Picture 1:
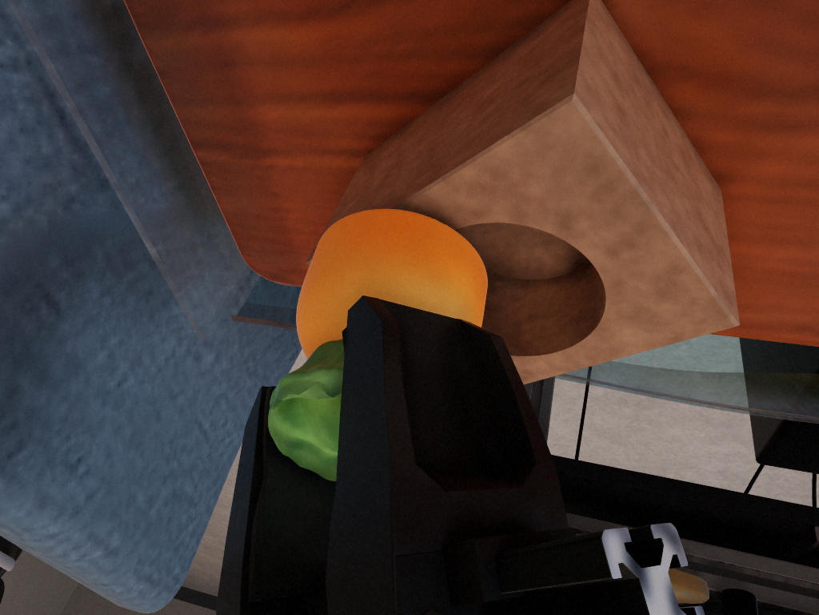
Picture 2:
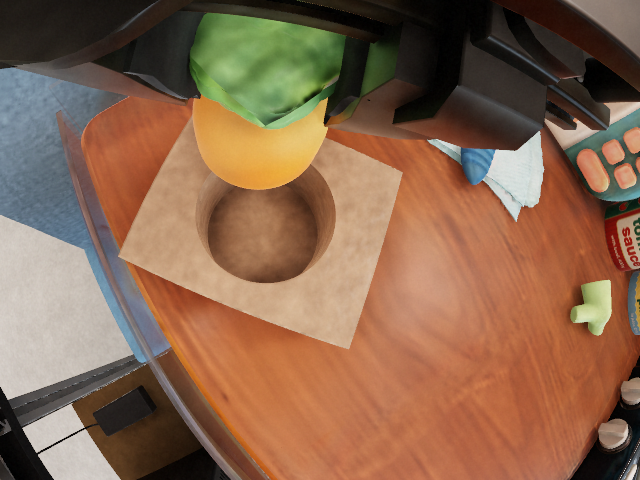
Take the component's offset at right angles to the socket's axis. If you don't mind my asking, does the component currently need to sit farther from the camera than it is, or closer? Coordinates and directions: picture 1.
farther
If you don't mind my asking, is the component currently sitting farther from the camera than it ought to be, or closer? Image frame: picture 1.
closer
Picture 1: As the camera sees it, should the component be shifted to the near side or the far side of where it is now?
the far side
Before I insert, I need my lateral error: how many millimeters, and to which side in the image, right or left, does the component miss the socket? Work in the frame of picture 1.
23 mm, left
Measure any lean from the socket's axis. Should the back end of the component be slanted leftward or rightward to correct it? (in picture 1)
It should be slanted leftward.
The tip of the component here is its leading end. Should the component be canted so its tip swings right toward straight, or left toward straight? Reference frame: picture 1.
Right
